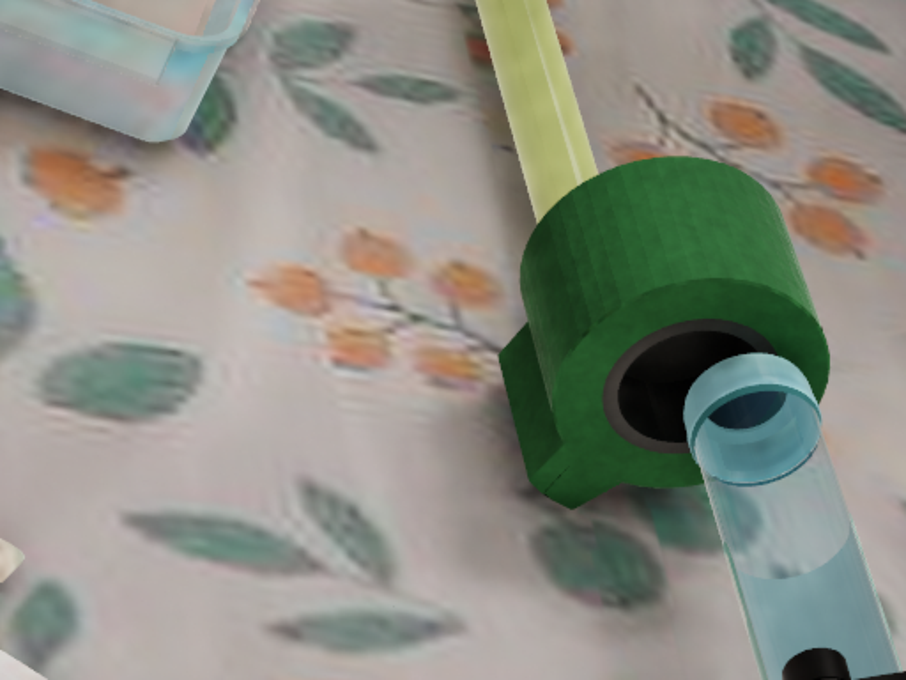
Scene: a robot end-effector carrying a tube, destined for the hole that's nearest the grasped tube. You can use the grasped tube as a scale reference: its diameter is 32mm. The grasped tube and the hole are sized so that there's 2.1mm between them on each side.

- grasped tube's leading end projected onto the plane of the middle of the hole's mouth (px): [741, 386]
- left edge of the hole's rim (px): [619, 409]
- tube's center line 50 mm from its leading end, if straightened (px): [792, 545]
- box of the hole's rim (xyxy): [617, 331, 765, 442]
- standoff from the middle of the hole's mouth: 4 mm
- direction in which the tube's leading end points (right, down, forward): [-0.15, -0.65, 0.75]
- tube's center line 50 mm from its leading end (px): [790, 542]
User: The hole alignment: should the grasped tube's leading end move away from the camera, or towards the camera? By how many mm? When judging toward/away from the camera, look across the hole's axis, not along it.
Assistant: towards, 5 mm
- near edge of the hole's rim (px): [675, 335]
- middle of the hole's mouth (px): [692, 387]
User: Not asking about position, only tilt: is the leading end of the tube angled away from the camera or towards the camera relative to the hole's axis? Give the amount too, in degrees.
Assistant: away, 1.2 degrees
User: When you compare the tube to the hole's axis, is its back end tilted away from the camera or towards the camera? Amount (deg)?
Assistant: towards, 1.2 degrees
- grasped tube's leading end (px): [744, 397]
